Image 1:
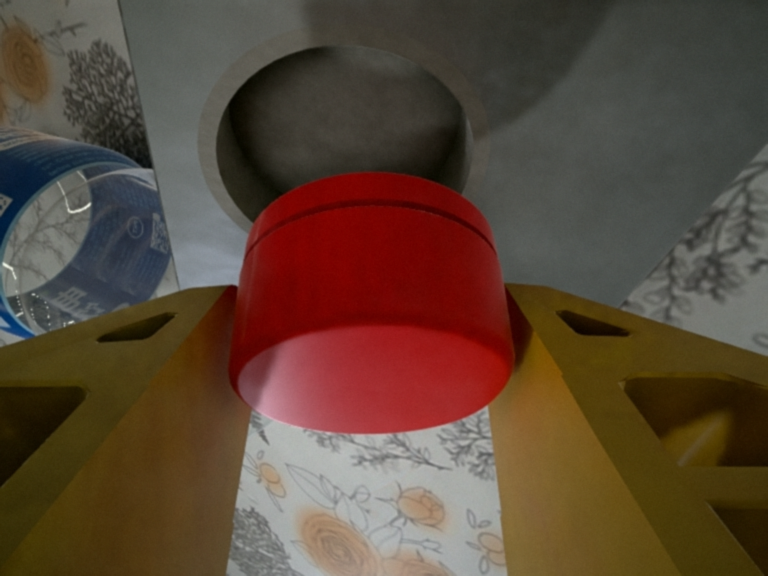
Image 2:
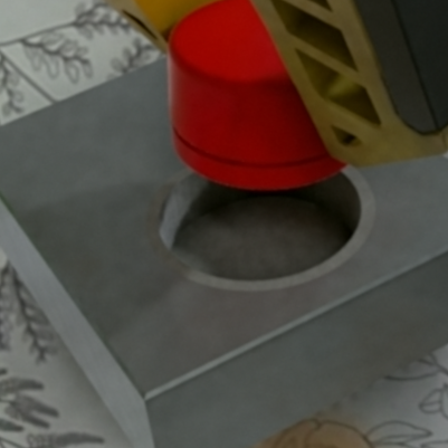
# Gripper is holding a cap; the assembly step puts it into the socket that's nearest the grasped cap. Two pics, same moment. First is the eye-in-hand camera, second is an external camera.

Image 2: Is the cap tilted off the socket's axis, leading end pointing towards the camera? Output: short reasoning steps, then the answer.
If it were straight, the cap would be seen about 55° from end-on
It's seen about 57° from end-on
Its back end leans 57 - 55 = 2° away from the camera, so its leading end points towards the camera
Answer: Yes

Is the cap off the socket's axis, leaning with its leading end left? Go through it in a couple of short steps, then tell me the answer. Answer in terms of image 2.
Leading end at (268, 133)
10 mm back along its center line: (269, 75)
If it were straight, that would be at (264, 76)
The difference has a component of 4.4 px right
At about 6.89 px/mm, that's 4.4 / 6.89 = 0.6 mm
Its back end leans asin(0.6 / 10) = 3° that way, so its leading end points left
Answer: Yes

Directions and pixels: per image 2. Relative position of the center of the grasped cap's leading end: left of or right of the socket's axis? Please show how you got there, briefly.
Leading end at (268, 133), socket at (258, 211)
Gap along the axis ≈ 10.7 mm
Pushed straight in, it lands at (271, 188)
Its miss has a component of 14.4 px right
Scale that way ≈ 6.28 px/mm
Offset = 14.4 / 6.28 = 2.3 mm
Answer: Right

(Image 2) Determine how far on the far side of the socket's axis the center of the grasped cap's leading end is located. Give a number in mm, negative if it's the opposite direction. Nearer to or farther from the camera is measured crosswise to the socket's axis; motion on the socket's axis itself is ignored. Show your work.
Image 2: leading end at (268, 133), socket at (258, 211)
Image 1: leading end at (371, 262), socket at (347, 171)
Let g be the gap along the axis, d the offset away from image 2's camera, and s the offset to the right in image 2
s ≈ 2.3 mm
In image 2 it looks 11.7 mm out along the axis: 0.77 g + 0.64 d - 0.01 s = 11.7
In image 1 it looks 3.0 mm across the axis (right is positive): 0.8 d - 0.6 s = 3.0
Solving: g = 10.7 mm, d = 5.5 mm
Answer: +5.5

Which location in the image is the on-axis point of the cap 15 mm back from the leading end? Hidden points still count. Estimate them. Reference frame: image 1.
(373, 376)

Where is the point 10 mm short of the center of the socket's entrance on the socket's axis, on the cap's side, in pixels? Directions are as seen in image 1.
(347, 227)

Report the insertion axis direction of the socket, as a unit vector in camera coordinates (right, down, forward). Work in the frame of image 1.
[-0.04, -0.78, 0.62]

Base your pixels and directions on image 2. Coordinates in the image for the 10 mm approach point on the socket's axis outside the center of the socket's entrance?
(254, 160)

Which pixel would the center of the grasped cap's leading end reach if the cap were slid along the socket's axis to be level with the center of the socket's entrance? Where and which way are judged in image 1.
(369, 202)
